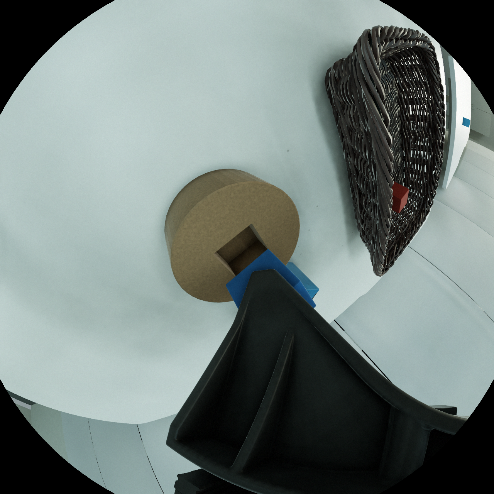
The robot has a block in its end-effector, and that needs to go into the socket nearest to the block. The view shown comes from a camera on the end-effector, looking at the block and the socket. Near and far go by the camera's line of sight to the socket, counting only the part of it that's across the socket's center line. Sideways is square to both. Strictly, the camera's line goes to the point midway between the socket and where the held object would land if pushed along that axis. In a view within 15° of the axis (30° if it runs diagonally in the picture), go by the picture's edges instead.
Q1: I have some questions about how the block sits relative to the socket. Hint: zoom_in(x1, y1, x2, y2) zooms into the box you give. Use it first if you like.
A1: zoom_in(160, 170, 300, 310)
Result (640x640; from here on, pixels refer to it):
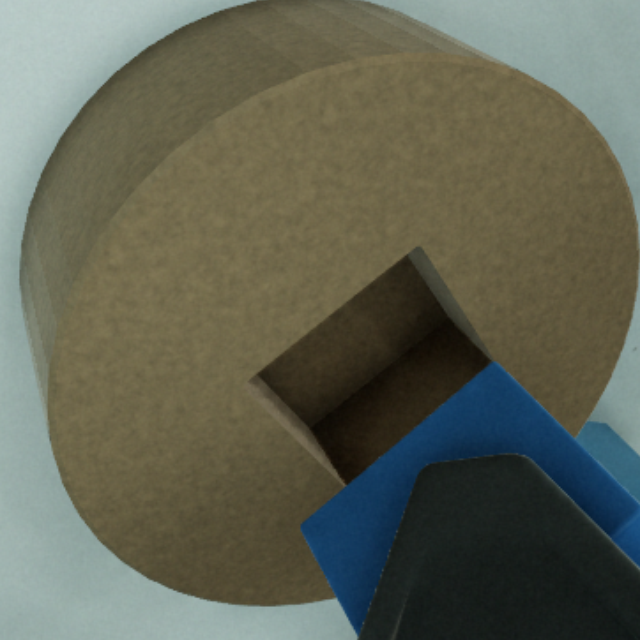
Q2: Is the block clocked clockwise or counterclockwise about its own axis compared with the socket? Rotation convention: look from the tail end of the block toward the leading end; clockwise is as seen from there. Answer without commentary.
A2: counterclockwise
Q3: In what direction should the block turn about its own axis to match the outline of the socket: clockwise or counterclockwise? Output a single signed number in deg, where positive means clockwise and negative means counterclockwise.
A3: 2
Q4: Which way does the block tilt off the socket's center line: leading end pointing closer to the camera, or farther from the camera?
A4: farther
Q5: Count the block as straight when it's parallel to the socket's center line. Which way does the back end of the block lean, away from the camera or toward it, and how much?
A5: Toward the camera, 5 degrees.
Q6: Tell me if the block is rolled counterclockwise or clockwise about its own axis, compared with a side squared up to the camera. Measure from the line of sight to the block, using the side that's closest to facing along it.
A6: counterclockwise
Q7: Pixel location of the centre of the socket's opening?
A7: x=382, y=378
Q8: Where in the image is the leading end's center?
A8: x=454, y=504
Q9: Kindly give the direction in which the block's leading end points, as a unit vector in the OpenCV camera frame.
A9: [-0.41, -0.47, 0.78]
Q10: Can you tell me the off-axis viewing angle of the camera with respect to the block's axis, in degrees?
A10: 49
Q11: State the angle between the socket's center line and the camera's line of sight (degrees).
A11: 44
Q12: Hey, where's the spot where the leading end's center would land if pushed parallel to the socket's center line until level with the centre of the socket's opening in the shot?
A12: x=364, y=385
